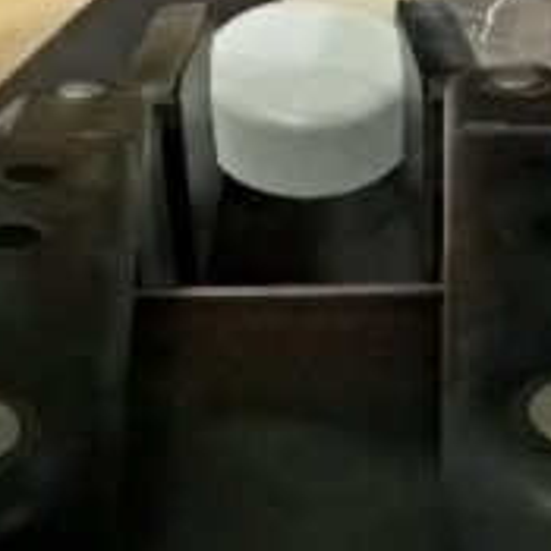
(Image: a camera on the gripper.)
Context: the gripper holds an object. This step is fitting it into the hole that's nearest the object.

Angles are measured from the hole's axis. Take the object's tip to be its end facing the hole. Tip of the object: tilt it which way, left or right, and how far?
10° to the left
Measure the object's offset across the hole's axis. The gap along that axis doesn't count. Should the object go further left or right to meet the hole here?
right
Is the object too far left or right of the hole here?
left
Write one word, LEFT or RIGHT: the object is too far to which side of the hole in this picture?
LEFT
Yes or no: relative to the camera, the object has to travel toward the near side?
No
